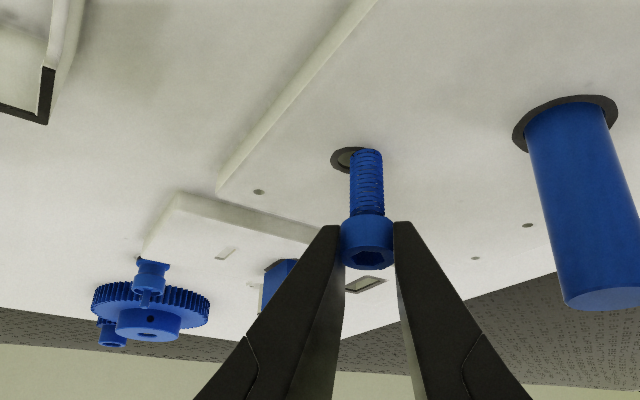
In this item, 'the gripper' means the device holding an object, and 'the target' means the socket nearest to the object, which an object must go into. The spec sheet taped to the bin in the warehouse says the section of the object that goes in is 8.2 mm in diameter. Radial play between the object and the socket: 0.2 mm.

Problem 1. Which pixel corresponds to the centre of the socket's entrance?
(354, 160)
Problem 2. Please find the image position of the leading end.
(366, 158)
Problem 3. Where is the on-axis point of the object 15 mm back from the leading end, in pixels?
(367, 208)
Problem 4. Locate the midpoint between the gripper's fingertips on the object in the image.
(371, 231)
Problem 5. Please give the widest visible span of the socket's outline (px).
34
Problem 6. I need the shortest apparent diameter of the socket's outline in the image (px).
19
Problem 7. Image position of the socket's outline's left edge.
(337, 161)
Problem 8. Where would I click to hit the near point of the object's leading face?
(366, 148)
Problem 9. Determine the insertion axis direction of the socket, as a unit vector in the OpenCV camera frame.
[0.03, -0.87, 0.49]
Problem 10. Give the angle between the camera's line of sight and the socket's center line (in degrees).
56.1
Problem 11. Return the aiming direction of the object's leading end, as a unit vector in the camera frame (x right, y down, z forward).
[0.04, -0.84, 0.54]
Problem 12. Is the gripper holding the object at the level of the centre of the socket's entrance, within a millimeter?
yes
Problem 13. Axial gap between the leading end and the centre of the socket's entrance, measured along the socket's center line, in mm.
0.7 mm
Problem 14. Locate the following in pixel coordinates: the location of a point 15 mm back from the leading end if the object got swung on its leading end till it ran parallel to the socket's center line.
(367, 210)
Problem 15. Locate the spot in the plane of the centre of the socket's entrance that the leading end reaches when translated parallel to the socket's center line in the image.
(366, 156)
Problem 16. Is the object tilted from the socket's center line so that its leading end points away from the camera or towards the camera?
away
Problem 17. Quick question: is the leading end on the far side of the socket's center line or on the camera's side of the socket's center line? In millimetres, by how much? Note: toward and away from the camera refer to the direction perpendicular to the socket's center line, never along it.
2.0 mm to the camera's side
